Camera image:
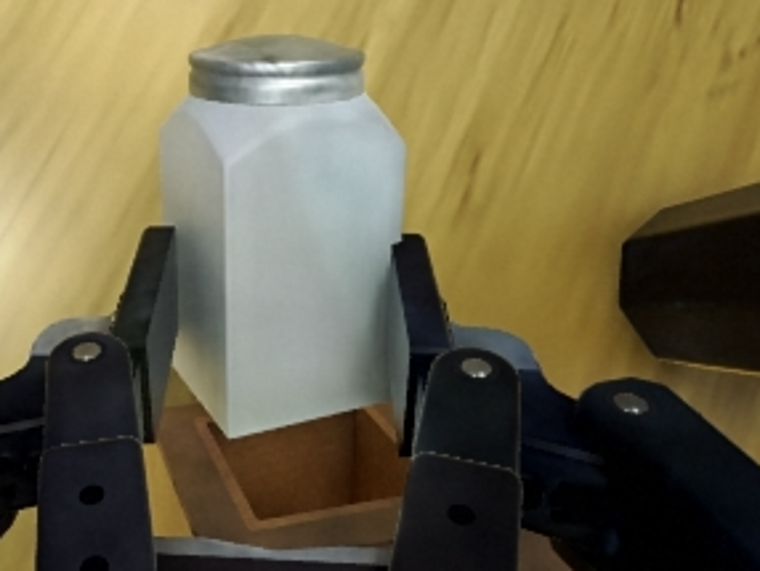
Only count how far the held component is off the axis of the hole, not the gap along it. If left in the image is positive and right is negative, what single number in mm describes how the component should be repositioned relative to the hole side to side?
-8.4 mm
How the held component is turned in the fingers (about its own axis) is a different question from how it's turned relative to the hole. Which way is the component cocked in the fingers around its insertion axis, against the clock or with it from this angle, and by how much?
Against the clock, 27.4°
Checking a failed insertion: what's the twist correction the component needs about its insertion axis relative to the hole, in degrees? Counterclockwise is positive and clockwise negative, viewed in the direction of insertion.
-6.3°
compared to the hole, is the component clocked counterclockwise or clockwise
counterclockwise
